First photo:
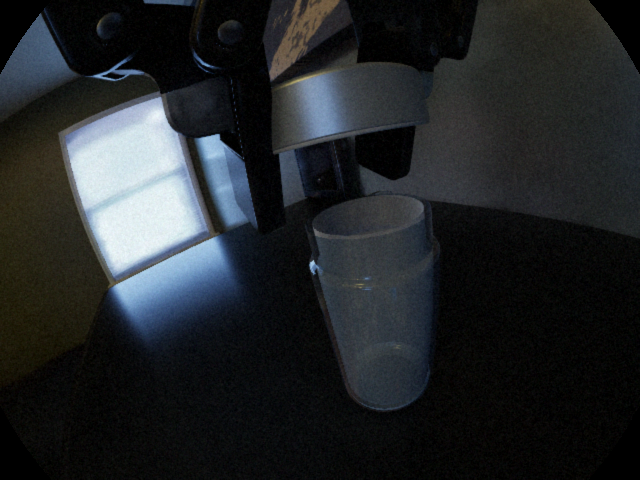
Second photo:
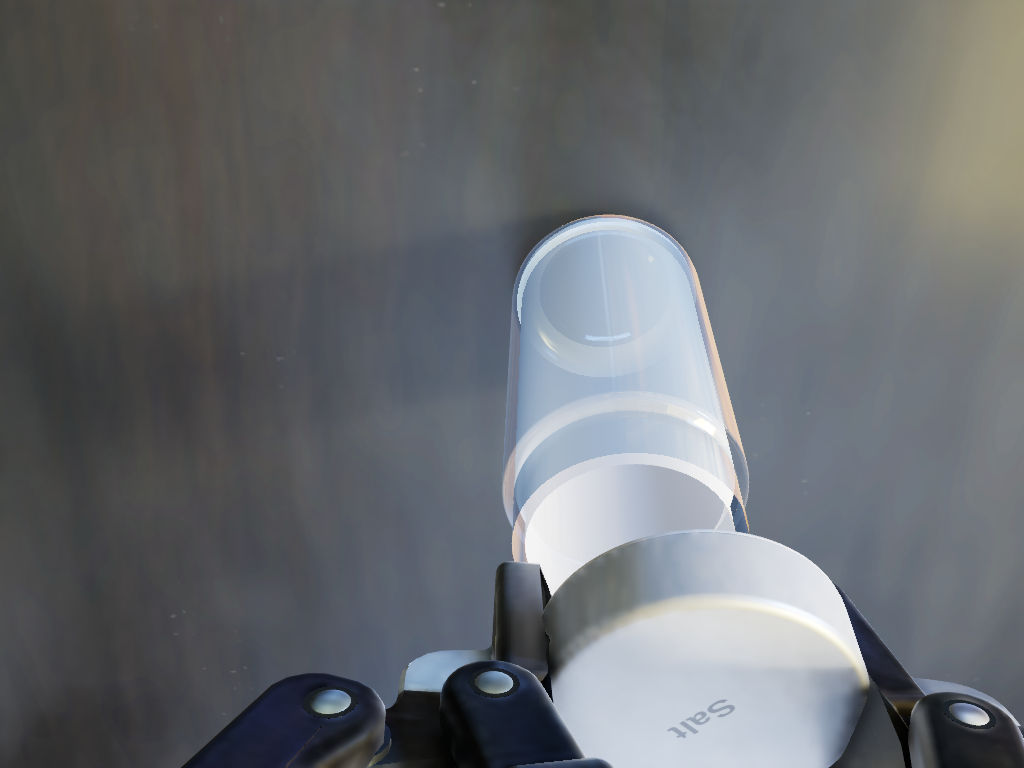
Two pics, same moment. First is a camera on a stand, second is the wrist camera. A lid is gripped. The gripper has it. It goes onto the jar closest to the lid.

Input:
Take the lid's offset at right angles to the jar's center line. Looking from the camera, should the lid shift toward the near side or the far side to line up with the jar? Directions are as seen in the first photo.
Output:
Far side
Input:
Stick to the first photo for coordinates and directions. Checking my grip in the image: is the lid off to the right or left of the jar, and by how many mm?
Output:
Left, 2 mm
